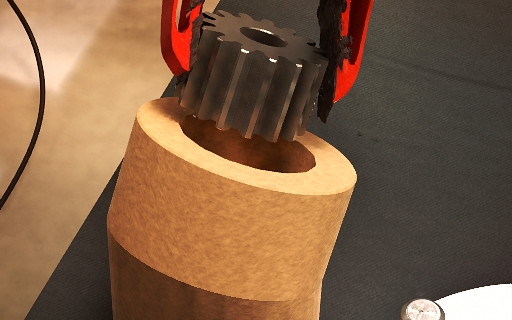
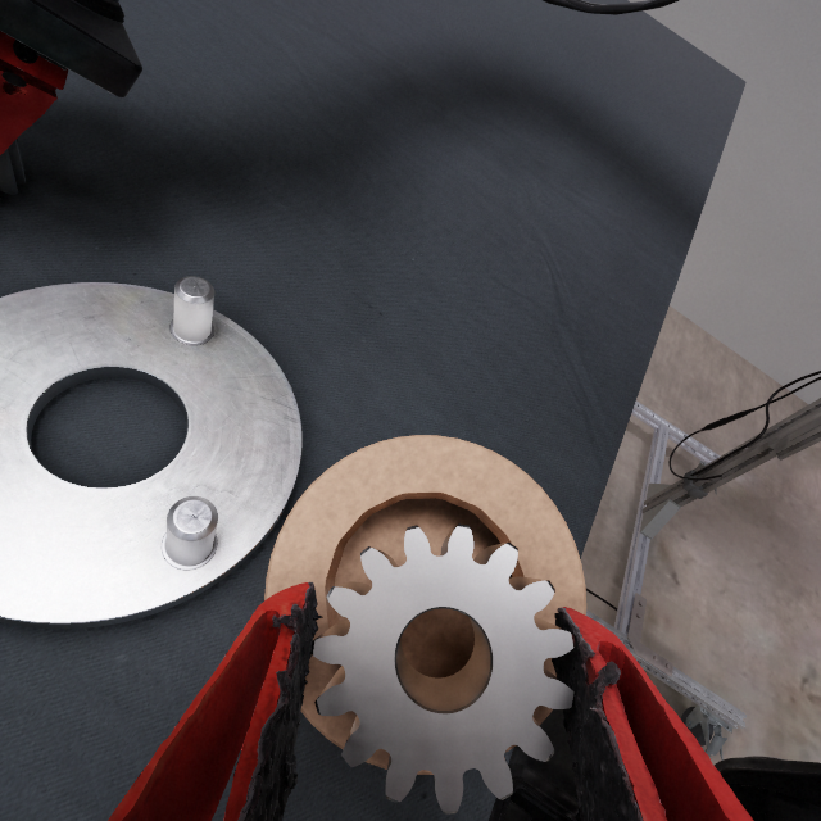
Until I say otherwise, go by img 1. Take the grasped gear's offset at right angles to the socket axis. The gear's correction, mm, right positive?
5.4 mm

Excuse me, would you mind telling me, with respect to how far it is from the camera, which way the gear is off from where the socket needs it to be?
Too far from the camera

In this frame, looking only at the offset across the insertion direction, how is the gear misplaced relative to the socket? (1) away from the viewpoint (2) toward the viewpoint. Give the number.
1

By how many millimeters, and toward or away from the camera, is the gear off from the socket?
6.6 mm away from the camera.
